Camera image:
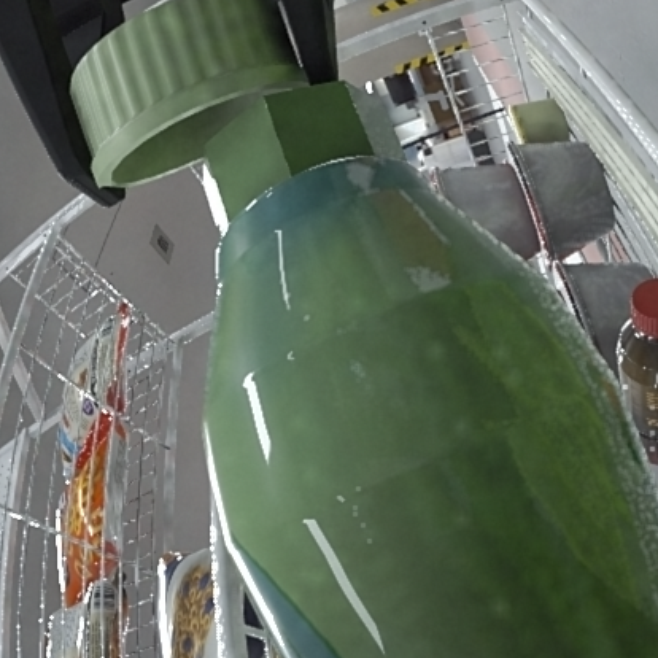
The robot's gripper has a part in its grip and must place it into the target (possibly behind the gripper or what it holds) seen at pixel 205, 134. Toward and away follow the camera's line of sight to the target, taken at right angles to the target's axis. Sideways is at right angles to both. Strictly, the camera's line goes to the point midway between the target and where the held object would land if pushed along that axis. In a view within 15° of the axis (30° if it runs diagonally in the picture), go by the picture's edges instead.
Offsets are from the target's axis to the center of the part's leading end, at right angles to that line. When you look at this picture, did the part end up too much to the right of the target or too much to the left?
right
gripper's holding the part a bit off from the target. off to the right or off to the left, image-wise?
to the right
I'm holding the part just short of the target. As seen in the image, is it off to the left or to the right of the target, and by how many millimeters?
To the right, 10.6 mm
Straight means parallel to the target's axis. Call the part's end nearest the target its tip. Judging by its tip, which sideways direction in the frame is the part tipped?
Right
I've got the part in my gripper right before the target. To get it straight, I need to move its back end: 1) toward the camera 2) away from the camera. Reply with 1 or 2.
2
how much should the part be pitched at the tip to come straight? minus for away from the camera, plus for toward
+21°
